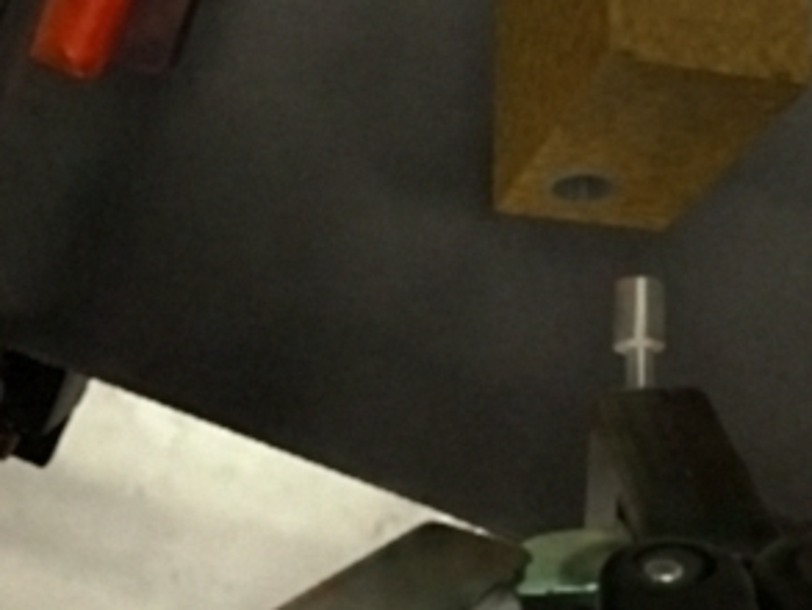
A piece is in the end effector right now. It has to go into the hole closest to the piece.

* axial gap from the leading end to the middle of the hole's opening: 12.5 mm
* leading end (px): (638, 284)
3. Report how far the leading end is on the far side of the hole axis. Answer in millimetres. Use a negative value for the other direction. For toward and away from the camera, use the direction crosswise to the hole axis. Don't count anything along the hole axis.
-2.5
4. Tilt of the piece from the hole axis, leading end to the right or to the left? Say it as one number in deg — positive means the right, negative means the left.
-0.5
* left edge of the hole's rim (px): (551, 188)
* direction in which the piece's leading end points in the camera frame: [0.00, -0.97, 0.22]
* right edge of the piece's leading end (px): (663, 283)
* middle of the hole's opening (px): (583, 188)
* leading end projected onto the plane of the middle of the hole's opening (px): (636, 177)
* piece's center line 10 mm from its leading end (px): (639, 371)
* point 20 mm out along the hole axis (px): (583, 357)
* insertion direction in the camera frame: [0.01, -0.97, 0.23]
